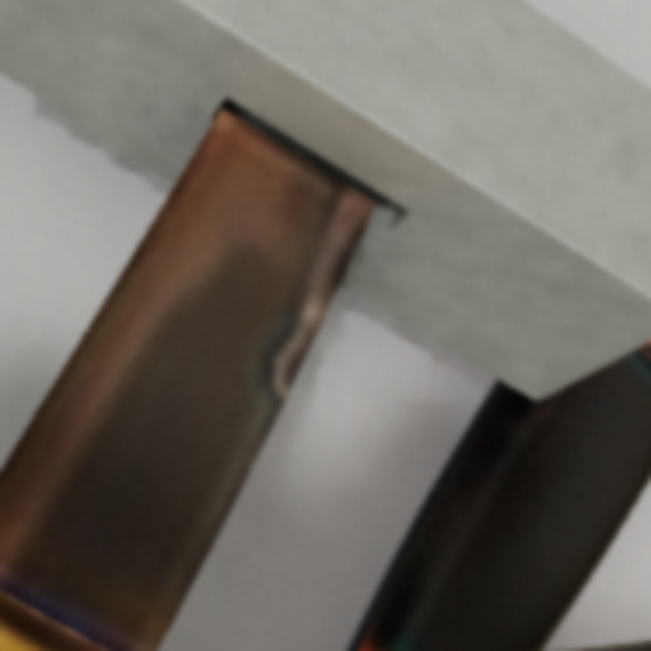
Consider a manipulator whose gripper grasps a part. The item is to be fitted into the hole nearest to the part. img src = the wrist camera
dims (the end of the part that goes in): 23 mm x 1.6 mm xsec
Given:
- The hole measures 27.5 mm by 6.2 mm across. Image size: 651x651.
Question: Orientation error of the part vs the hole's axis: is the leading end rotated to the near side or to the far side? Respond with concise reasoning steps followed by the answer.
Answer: If it were straight, the part would be seen about 52° from end-on
It's seen about 56° from end-on
Its rear end leans 56 - 52 = 4° to the far side, so its leading end points to the near side
=> near side
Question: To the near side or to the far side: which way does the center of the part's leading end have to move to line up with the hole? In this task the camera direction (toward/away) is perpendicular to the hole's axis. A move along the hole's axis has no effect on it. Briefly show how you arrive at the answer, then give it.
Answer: Leading end at (298, 158), hole at (309, 167)
Gap along the axis ≈ 0.8 mm
Pushed straight in, it lands at (300, 154)
Its miss has a component of 8.1 px to the near side
Scale that way ≈ 4.93 px/mm
Offset = 8.1 / 4.93 = 1.6 mm
=> far side
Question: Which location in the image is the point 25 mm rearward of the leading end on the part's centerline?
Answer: (211, 322)
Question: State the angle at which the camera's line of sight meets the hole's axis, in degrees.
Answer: 52°
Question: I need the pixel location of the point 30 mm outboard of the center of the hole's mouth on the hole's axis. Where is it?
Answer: (213, 359)
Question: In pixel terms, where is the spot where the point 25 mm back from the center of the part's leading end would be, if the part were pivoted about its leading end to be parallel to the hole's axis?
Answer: (218, 316)
